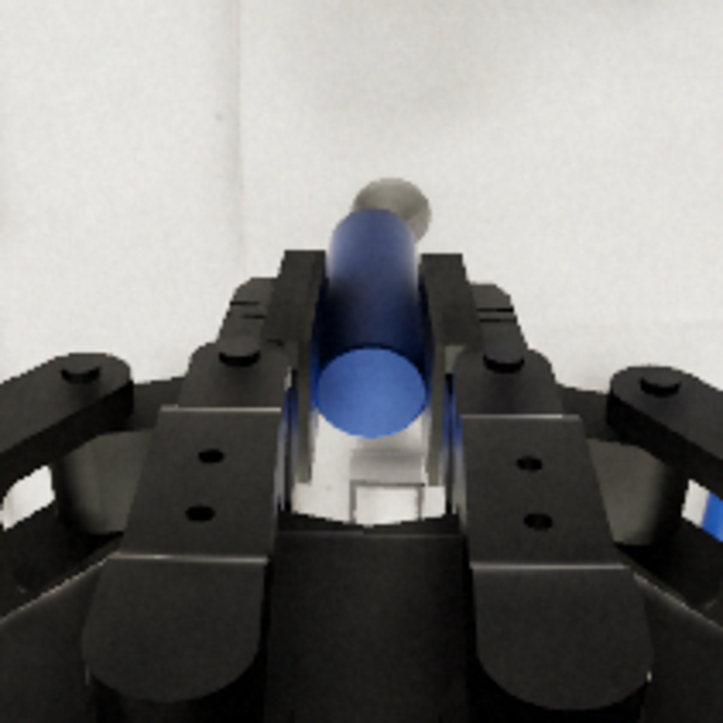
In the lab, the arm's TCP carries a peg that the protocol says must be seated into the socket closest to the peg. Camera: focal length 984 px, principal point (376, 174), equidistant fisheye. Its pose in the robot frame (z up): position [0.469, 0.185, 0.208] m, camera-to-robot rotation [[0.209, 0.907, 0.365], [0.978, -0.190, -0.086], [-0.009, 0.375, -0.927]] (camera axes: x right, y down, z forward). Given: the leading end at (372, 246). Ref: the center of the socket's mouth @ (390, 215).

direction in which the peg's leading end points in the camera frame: [0.00, -0.36, 0.93]
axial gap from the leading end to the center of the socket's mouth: 24.2 mm
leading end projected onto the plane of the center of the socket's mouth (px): (374, 195)
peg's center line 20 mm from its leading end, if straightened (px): (371, 299)
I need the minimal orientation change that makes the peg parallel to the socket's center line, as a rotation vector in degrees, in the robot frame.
[1, 1, 0]
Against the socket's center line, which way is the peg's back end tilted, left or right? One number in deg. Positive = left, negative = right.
0
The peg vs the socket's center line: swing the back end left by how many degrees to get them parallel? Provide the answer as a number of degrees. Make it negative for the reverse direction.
0
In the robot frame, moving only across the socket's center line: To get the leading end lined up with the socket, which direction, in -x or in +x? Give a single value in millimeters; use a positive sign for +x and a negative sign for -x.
5.2
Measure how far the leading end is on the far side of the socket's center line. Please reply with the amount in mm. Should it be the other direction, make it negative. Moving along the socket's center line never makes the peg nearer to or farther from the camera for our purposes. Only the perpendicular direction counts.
-4.6
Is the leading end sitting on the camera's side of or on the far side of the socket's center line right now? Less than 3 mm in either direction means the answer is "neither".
camera's side
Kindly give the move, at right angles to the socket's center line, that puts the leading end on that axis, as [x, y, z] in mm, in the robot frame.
[5.2, 2.4, 0.0]
